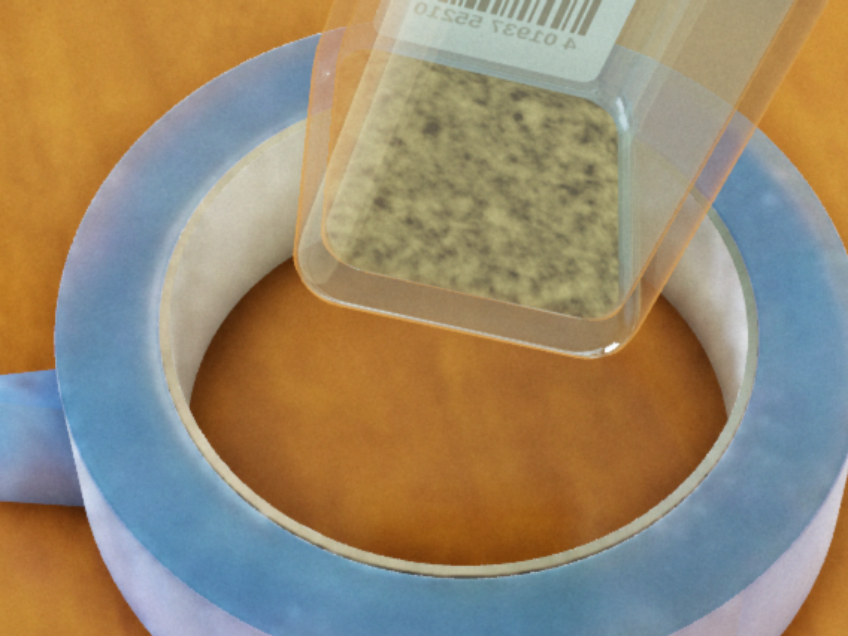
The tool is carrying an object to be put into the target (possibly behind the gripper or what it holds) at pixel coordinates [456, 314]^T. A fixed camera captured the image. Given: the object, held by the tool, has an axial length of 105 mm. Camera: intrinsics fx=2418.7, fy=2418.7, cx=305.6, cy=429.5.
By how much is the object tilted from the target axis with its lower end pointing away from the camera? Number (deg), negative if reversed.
-4

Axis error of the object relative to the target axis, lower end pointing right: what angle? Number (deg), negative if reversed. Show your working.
Lower end at (462, 209)
30 mm back along its center line: (539, 42)
If it were straight, that would be at (466, 45)
The difference has a component of 72.9 px right
At about 8.75 px/mm, that's 72.9 / 8.75 = 8.3 mm
Its top leans asin(8.3 / 30) = 16° that way, so its lower end points left
Final answer: -16

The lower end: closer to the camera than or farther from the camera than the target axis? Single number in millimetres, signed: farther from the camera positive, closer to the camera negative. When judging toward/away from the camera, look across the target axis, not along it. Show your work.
Lower end at (462, 209), target at (456, 314)
Gap along the axis ≈ 21.6 mm
Pushed straight in, it lands at (460, 311)
Its miss has a component of 2.5 px farther from the camera
Scale that way ≈ 6.13 px/mm
Offset = 2.5 / 6.13 = 0.4 mm
Final answer: 0.4

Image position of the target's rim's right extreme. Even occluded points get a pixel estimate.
(751, 319)

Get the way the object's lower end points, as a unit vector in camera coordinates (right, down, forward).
[-0.24, 0.57, 0.79]

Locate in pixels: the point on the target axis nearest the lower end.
(458, 212)

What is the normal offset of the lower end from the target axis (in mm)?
0.7 mm

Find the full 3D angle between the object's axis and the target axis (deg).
17°
